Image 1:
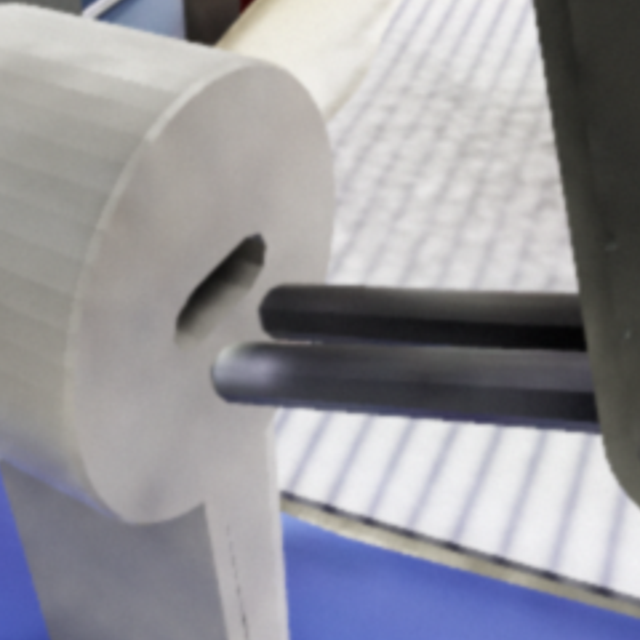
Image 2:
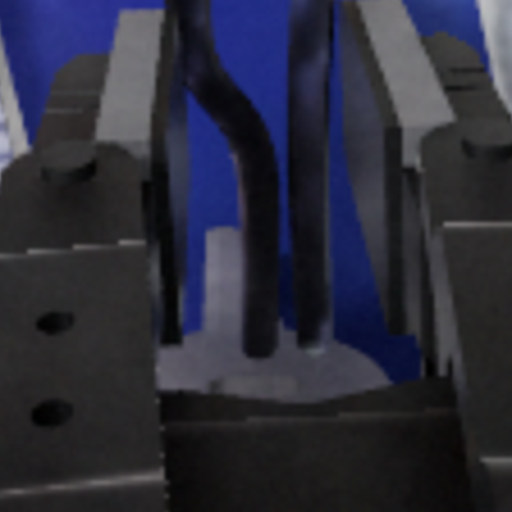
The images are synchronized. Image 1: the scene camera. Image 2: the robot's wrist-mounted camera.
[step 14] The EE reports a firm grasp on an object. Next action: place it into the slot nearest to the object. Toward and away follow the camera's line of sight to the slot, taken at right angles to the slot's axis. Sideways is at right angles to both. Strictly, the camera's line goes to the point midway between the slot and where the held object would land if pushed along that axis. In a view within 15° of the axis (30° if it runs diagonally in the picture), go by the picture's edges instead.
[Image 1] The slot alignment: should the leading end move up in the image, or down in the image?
Up

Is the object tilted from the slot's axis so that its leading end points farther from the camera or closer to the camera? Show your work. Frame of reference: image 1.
If it were straight, the object would be seen about 63° from end-on
It's seen about 52° from end-on
Its back end leans 63 - 52 = 11° closer to the camera, so its leading end points farther from the camera
So: Farther

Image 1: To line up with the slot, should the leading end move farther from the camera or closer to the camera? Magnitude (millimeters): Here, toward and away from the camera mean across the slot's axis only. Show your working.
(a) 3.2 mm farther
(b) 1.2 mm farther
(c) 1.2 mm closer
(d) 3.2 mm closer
Image 1: leading end at (242, 339), slot at (222, 290)
Image 2: leading end at (286, 353), slot at (253, 386)
Let g be the gap along the axis, d the offset away from image 1's camera, and s the offset downward in image 1
s ≈ 2.9 mm
In image 1 it looks 2.5 mm out along the axis: 0.88 g + 0.48 d - 0.01 s = 2.5
In image 2 it looks 4.3 mm across the axis (right is positive): -0.75 d + 0.66 s = 4.3
Solving: g = 4.6 mm, d = -3.2 mm
So: a

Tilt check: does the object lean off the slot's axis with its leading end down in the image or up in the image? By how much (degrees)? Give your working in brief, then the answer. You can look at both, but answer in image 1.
Leading end at (242, 339)
20 mm back along its center line: (490, 356)
If it were straight, that would be at (501, 441)
The difference has a component of 74.9 px up in the image
At about 15.91 px/mm, that's 74.9 / 15.91 = 4.7 mm
Its back end leans asin(4.7 / 20) = 14° that way, so its leading end points down in the image
So: Down, 14 degrees
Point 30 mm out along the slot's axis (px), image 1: (607, 433)
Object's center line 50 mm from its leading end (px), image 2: (287, 29)
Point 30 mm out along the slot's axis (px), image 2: (254, 170)
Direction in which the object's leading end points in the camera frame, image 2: [0.03, 0.90, 0.45]
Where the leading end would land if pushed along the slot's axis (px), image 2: (286, 386)
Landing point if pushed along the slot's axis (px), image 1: (191, 319)

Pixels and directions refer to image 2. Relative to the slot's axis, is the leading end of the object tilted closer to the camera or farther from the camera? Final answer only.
Farther
